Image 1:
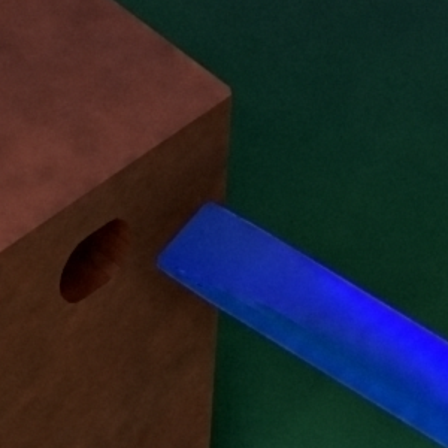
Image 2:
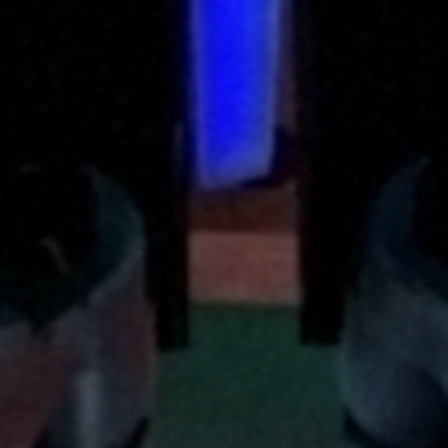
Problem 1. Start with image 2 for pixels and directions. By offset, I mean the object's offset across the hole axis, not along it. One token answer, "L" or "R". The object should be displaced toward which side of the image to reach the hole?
R
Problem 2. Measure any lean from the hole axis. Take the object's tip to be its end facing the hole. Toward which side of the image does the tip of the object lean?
Right
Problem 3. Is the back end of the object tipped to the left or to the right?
left
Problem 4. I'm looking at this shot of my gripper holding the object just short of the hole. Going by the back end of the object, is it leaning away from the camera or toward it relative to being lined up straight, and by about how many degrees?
Toward the camera, 2°
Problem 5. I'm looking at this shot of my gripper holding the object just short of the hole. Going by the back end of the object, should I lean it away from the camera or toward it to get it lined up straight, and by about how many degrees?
Away from the camera, 2°
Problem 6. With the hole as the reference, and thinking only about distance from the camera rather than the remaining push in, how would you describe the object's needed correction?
Further from the camera
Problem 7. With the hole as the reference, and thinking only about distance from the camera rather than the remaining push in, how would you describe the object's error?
Closer to the camera than the target
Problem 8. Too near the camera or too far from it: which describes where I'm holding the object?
Too near the camera.
